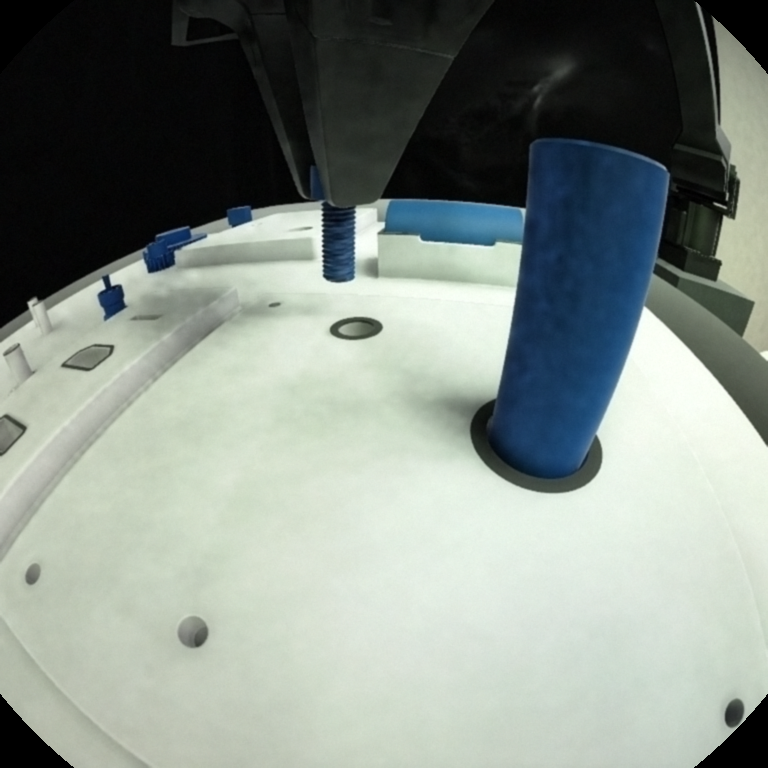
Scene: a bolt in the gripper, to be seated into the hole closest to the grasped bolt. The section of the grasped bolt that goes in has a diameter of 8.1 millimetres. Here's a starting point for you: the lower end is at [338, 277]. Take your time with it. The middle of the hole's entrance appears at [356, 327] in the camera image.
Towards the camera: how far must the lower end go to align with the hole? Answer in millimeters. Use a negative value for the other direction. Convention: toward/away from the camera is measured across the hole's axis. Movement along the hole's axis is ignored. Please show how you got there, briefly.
Lower end at [338, 277], hole at [356, 327]
Gap along the axis ≈ 10.2 mm
Pushed straight in, it lands at [341, 313]
Its miss has a component of 14.9 px farther from the camera
Scale that way ≈ 1.6 px/mm
Offset = 14.9 / 1.6 = 9.3 mm
Final answer: 9.3
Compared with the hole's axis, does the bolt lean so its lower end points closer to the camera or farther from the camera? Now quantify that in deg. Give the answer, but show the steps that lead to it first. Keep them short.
If it were straight, the bolt would be seen about 73° from end-on
It's seen about 69° from end-on
Its top leans 73 - 69 = 4° closer to the camera, so its lower end points farther from the camera
Final answer: Farther, 4 degrees
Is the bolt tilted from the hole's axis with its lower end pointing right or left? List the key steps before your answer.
Lower end at [338, 277]
10 mm back along its center line: [338, 239]
If it were straight, that would be at [336, 238]
The difference has a component of 2.4 px right
At about 4.16 px/mm, that's 2.4 / 4.16 = 0.6 mm
Its top leans asin(0.6 / 10) = 3° that way, so its lower end points left
Final answer: Left
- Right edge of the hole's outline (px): [374, 326]
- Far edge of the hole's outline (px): [355, 320]
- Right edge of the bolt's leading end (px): [355, 276]
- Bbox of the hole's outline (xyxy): [337, 320, 374, 335]
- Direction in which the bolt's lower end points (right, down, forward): [-0.05, 0.78, 0.63]
